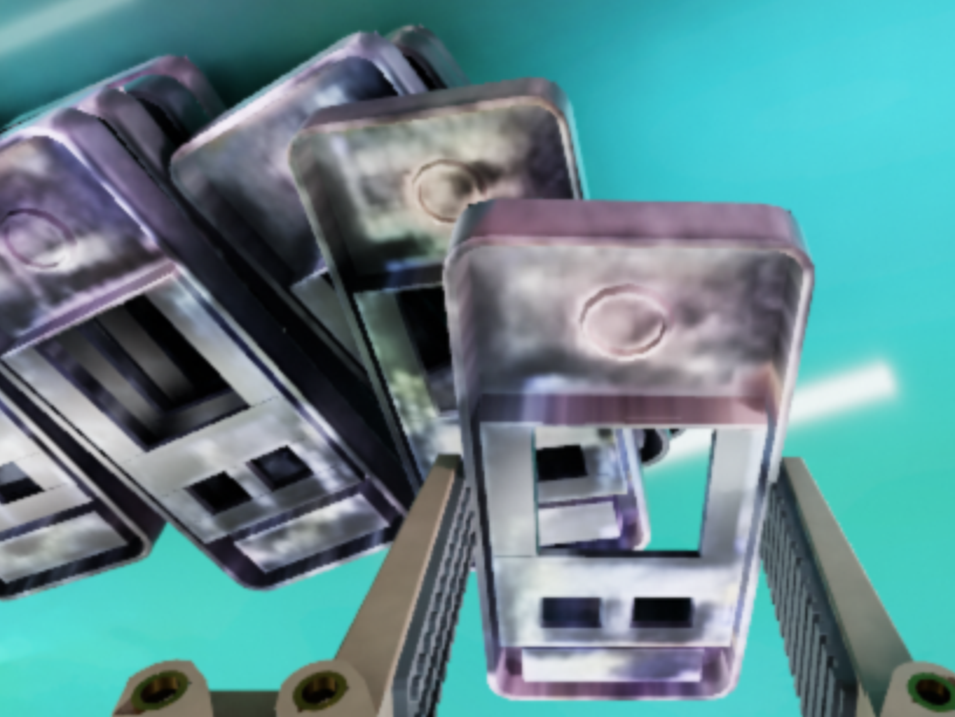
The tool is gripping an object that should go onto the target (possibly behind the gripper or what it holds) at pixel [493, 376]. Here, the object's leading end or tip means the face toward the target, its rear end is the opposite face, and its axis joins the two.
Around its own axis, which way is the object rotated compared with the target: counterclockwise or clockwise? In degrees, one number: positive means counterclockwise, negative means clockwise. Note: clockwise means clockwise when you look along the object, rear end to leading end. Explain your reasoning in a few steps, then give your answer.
Across its leading end, its midline runs from (479, 469) to (758, 471)
Matched to the target, that would run from (483, 486) to (759, 455)
So it's rolled about 10° clockwise
Final answer: -10
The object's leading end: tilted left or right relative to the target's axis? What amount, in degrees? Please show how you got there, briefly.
Leading end at (619, 470)
10 mm back along its center line: (620, 512)
If it were straight, that would be at (619, 510)
The difference has a component of 0.9 px right
At about 5.28 px/mm, that's 0.9 / 5.28 = 0.2 mm
Its rear end leans asin(0.2 / 10) = 1° that way, so its leading end points left
Final answer: left, 1°
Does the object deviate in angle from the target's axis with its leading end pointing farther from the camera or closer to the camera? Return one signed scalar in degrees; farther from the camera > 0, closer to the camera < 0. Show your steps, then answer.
Leading end at (619, 470)
10 mm back along its center line: (620, 512)
If it were straight, that would be at (619, 510)
The difference has a component of 2.6 px farther from the camera
At about 3.72 px/mm, that's 2.6 / 3.72 = 0.7 mm
Its rear end leans asin(0.7 / 10) = 4° that way, so its leading end points closer to the camera
Final answer: -4
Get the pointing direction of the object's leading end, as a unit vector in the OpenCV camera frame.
[-0.02, -0.57, 0.82]
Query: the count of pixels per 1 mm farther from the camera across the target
3.4
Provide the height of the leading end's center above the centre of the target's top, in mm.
28.6 mm
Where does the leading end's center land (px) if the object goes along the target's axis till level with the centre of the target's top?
(620, 376)
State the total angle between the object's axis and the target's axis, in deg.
4°
